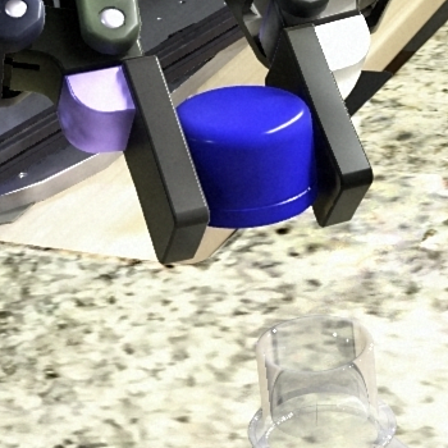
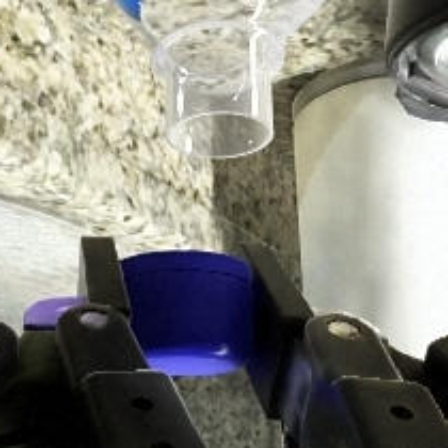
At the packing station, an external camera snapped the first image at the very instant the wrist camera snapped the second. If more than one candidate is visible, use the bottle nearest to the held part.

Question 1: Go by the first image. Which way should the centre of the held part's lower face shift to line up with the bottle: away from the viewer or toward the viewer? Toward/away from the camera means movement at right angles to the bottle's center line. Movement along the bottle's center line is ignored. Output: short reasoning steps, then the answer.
The first image: leading end at (244, 197), bottle at (314, 344)
The second image: leading end at (178, 271), bottle at (218, 135)
Let g be the gap along the axis, d the offset away from the first image's camera, and s the offset to the right in the first image
s ≈ -11.3 mm
In the first image it looks 31.2 mm out along the axis: 0.86 g + 0.51 d + 0.01 s = 31.2
In the second image it looks 28.4 mm out along the axis: 0.89 g - 0.38 d + 0.25 s = 28.4
Solving: g = 35.6 mm, d = 1.3 mm
So: toward
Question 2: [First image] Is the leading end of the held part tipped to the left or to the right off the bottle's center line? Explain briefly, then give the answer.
Leading end at (244, 197)
10 mm back along its center line: (241, 152)
If it were straight, that would be at (239, 152)
The difference has a component of 1.5 px to the right
At about 4.97 px/mm, that's 1.5 / 4.97 = 0.3 mm
Its rear end leans asin(0.3 / 10) = 2° that way, so its leading end points to the left
So: left
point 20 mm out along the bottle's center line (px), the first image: (306, 261)
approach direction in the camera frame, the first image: [0.12, 0.88, 0.45]
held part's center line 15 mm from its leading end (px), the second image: (180, 342)
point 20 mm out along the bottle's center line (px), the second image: (219, 214)
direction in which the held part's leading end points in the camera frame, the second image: [0.03, -0.92, 0.38]
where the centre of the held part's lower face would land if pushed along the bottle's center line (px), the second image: (179, 122)
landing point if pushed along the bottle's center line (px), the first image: (261, 346)
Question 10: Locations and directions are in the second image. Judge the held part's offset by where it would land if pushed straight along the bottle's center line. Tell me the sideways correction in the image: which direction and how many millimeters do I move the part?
Right, 8.9 mm
